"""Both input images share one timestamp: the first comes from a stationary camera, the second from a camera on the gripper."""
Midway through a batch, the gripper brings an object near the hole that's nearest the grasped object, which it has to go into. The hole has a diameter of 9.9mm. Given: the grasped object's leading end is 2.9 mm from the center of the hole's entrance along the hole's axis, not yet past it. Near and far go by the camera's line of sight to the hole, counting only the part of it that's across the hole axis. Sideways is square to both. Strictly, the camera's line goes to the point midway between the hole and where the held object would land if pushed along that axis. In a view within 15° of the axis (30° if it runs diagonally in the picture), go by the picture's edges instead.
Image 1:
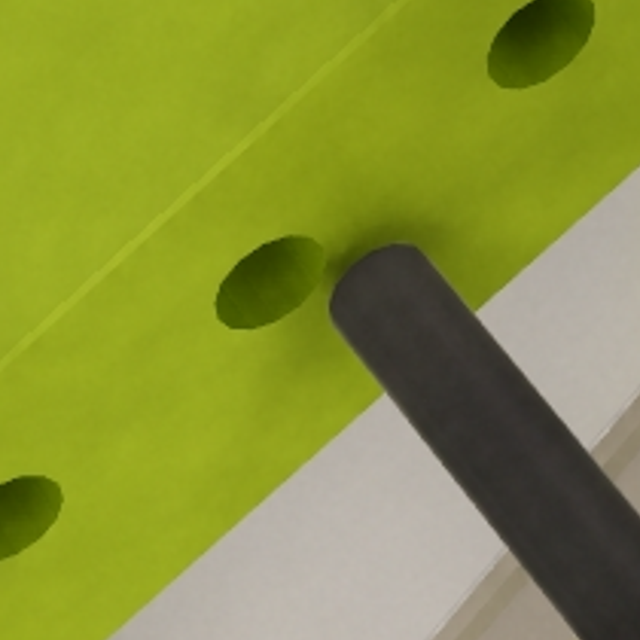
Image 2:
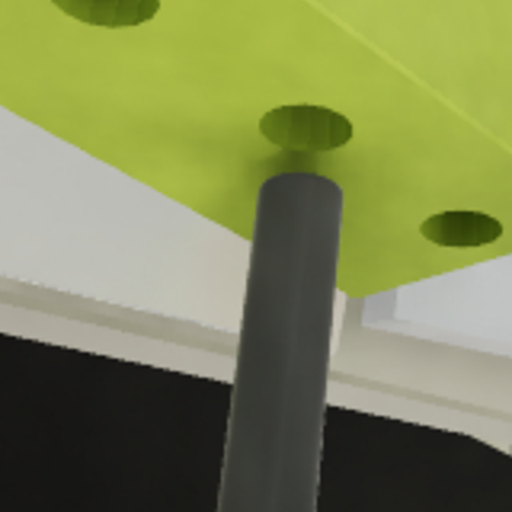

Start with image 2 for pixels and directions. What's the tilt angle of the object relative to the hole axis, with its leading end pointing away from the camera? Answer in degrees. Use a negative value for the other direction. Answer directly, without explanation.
-2
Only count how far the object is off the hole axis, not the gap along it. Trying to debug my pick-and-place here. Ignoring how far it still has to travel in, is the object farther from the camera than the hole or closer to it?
Farther
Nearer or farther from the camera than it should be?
farther
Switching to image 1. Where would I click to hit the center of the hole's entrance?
(270, 283)
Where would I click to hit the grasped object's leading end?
(373, 281)
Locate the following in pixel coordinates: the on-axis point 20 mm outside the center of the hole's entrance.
(400, 462)
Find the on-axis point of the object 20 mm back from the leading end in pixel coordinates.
(514, 457)
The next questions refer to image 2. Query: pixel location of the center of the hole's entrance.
(306, 128)
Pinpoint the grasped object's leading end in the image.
(302, 187)
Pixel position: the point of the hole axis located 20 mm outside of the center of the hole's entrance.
(287, 311)
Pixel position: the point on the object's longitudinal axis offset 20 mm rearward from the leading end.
(281, 372)
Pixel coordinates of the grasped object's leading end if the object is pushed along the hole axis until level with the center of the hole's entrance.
(304, 164)
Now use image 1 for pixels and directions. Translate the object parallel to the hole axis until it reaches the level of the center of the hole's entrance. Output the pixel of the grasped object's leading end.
(354, 257)
